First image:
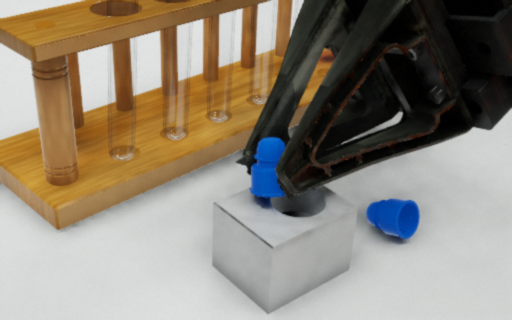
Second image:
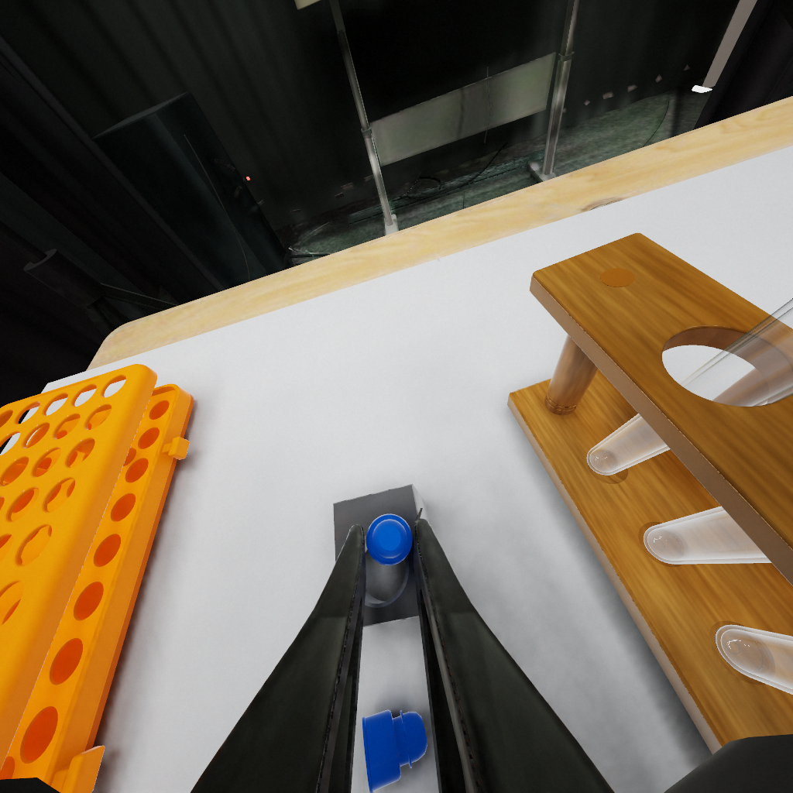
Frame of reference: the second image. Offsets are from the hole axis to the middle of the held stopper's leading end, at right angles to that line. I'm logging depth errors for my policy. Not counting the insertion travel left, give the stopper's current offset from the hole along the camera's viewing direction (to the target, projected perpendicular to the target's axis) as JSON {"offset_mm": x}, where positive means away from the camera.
{"offset_mm": -3.3}
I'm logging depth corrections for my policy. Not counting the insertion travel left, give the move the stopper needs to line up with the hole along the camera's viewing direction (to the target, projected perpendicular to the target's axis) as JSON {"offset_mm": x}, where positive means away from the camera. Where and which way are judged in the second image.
{"offset_mm": 3.3}
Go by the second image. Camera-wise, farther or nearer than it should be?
Nearer
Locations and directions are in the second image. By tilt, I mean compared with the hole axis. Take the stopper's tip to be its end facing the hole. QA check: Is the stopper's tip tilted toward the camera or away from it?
The tip is tilted 17° away from the camera.
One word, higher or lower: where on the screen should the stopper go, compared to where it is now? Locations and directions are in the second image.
lower
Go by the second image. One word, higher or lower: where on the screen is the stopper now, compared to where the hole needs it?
higher
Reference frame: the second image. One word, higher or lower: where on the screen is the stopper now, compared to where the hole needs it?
higher
